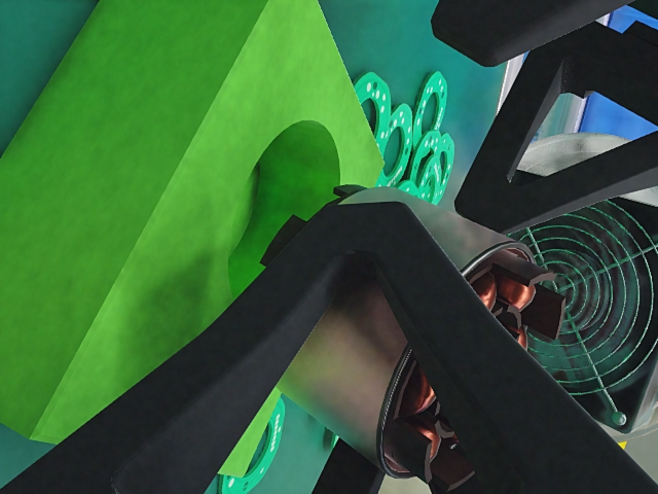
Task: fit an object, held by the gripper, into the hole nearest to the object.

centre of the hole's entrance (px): [290, 222]
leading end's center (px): [324, 279]
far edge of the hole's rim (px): [329, 238]
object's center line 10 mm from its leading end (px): [361, 301]
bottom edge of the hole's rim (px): [258, 321]
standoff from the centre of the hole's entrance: 17.1 mm
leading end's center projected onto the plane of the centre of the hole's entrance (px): [254, 255]
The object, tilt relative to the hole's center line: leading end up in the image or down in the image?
up
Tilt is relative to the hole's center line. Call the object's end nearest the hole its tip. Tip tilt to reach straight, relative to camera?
12° toward the camera.
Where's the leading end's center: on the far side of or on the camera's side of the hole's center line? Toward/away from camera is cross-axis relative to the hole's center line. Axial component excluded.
camera's side
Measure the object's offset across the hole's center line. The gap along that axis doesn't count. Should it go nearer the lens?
No
